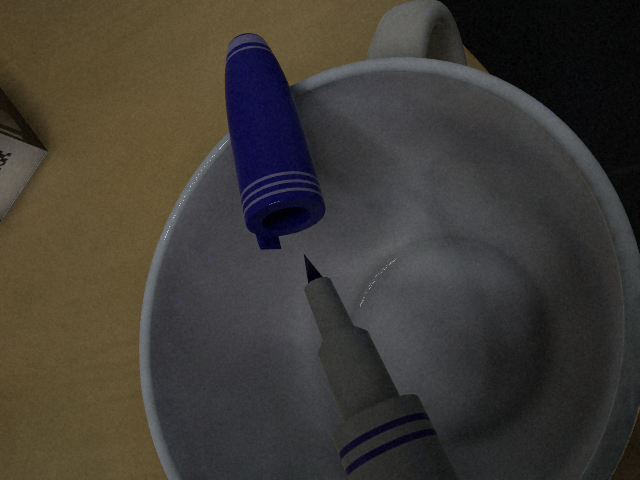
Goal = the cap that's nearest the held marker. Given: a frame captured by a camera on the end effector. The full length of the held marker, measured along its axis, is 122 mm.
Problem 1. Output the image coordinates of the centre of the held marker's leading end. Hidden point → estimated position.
(303, 253)
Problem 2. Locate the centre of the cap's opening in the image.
(286, 219)
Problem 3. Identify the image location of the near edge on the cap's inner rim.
(283, 208)
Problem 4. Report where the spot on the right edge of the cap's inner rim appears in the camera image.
(310, 213)
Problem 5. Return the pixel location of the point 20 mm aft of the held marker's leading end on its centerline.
(341, 339)
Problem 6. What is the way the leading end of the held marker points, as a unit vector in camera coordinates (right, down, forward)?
[-0.36, -0.76, 0.53]
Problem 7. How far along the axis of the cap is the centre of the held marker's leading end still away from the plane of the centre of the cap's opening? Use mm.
11.3 mm
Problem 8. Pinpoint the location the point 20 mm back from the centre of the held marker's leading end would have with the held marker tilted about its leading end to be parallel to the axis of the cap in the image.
(326, 350)
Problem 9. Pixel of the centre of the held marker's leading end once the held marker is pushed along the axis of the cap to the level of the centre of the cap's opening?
(291, 204)
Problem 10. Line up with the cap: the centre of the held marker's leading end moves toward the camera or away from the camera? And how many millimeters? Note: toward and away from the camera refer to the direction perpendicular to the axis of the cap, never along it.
away, 6.4 mm
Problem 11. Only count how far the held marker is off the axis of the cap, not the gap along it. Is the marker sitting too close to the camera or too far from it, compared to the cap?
Too close
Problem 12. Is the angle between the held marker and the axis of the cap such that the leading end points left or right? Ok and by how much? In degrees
left, 9 deg
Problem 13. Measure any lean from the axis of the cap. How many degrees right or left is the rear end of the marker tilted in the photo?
9° right.
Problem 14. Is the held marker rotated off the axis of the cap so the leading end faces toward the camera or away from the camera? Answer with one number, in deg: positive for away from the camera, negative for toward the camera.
11
